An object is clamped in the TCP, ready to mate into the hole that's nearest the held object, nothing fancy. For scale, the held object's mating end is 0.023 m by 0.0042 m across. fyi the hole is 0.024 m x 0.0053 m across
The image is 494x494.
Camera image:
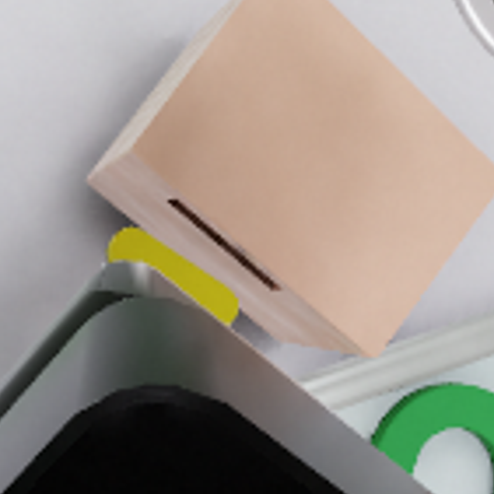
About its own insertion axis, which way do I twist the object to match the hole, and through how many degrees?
Clockwise, through 7.1 degrees.
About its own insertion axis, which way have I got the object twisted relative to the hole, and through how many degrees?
Counterclockwise, through 7.1 degrees.
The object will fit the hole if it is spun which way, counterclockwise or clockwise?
clockwise
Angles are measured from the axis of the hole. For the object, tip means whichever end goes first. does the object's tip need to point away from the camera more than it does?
no
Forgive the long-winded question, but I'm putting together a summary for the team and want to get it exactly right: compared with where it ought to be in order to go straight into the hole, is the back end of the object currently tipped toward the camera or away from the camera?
Toward
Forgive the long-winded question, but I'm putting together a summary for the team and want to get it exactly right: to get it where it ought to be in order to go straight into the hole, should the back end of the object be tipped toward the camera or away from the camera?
Away
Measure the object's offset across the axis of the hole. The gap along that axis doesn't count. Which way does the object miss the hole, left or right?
left
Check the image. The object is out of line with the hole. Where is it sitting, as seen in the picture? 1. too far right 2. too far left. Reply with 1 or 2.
2
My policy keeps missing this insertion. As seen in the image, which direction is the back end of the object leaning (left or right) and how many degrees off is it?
Right, 4.2 degrees
